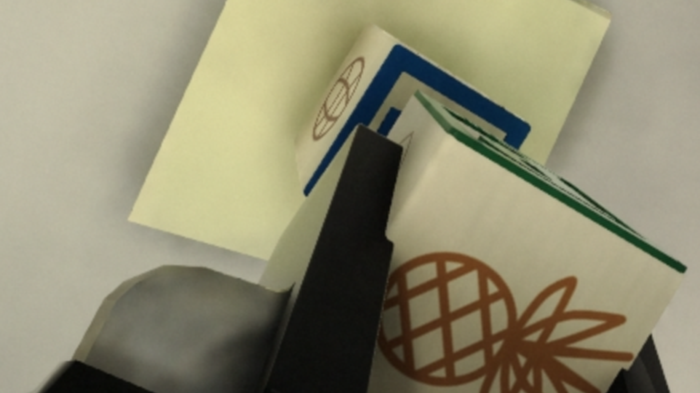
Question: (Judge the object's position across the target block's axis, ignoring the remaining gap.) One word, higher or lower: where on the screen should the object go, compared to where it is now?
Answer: higher

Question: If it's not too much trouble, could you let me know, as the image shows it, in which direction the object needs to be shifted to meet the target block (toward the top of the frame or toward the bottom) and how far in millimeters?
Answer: Toward the top of the frame, 4.0 mm

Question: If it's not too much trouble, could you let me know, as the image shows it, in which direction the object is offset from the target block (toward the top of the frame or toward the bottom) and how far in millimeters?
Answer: Toward the bottom of the frame, 4.0 mm

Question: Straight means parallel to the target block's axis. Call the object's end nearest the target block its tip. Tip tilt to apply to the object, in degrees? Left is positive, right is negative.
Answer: +6°

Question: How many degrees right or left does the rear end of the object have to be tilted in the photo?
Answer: 6° right.

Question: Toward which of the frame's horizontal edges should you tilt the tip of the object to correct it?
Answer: Toward the top edge

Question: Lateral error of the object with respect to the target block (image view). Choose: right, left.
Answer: Left
